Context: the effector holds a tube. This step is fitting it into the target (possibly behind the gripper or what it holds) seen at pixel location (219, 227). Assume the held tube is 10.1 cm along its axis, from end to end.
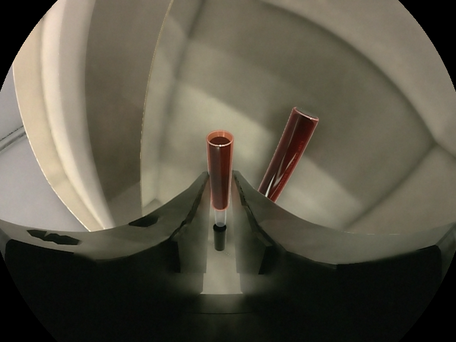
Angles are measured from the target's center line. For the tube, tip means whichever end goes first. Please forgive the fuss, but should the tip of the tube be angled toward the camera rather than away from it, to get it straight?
Yes
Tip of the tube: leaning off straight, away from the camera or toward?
Away
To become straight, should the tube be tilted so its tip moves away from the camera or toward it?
It should be tilted so its tip moves toward the camera.
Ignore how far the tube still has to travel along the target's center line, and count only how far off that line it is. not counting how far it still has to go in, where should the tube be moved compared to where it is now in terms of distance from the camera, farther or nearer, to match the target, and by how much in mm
nearer, 3.8 mm
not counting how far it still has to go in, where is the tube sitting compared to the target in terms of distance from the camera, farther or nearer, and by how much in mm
farther, 3.8 mm
